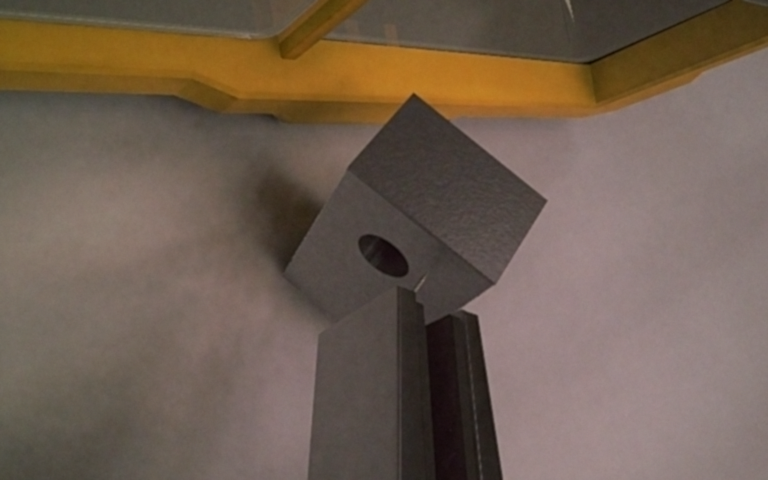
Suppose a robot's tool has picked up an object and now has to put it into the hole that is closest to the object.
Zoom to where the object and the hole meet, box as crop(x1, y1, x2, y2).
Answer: crop(300, 160, 580, 440)
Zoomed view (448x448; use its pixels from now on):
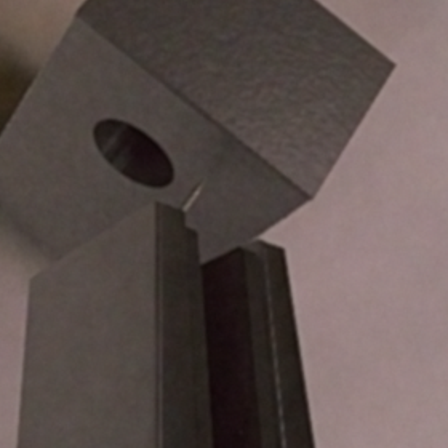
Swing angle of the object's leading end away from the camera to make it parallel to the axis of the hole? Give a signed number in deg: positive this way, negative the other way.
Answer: 4.1
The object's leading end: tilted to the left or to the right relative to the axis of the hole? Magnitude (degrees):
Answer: 0.7° right
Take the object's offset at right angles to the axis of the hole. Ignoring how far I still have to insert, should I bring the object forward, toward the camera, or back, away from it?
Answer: I should bring it back.
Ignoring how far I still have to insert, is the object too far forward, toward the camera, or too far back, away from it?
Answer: It's too far forward.
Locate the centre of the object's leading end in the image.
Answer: x=205, y=177
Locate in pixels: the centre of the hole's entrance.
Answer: x=133, y=154
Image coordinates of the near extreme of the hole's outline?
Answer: x=146, y=133
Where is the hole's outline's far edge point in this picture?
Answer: x=120, y=173
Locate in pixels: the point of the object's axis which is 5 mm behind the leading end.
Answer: x=184, y=206
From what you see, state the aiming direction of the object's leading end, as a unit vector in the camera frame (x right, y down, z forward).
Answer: [0.55, -0.70, 0.45]
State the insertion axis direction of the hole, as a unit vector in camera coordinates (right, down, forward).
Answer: [0.52, -0.68, 0.52]
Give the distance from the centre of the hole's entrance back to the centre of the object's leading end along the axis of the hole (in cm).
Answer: 0.04
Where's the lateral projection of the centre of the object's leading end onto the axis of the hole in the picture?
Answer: x=131, y=156
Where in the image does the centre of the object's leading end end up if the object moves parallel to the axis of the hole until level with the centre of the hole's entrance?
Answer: x=207, y=175
